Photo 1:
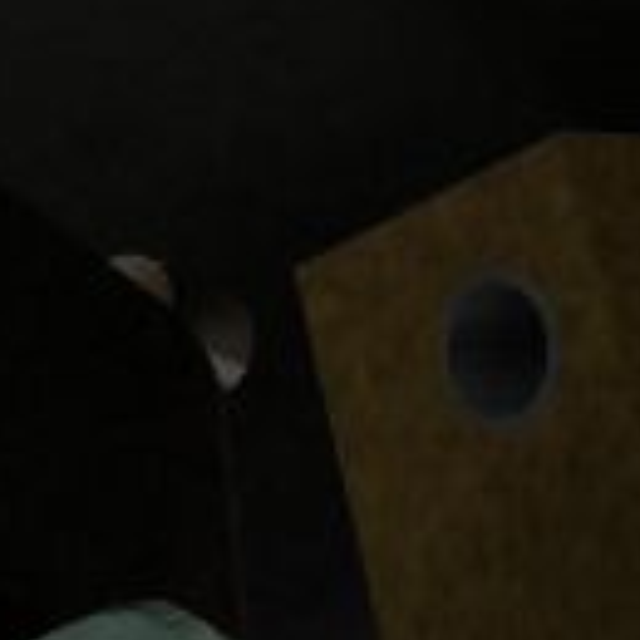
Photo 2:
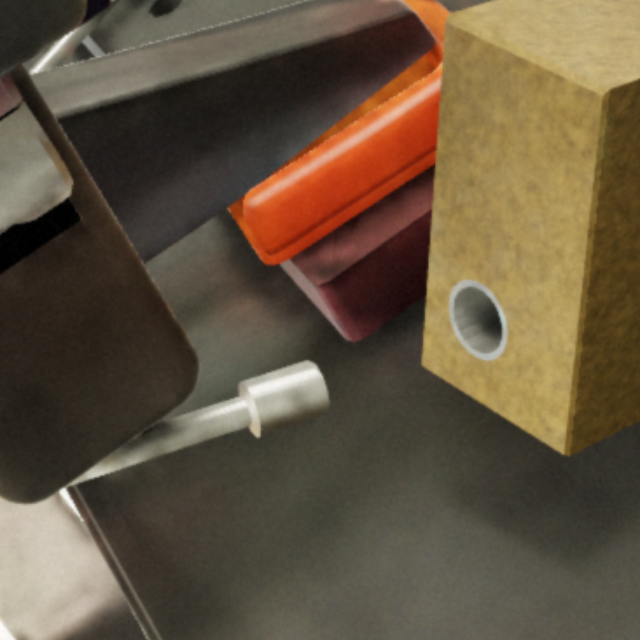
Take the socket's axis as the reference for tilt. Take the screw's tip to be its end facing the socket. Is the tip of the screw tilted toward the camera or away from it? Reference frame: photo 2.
toward
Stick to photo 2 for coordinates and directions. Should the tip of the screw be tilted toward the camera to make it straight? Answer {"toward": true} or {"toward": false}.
{"toward": false}
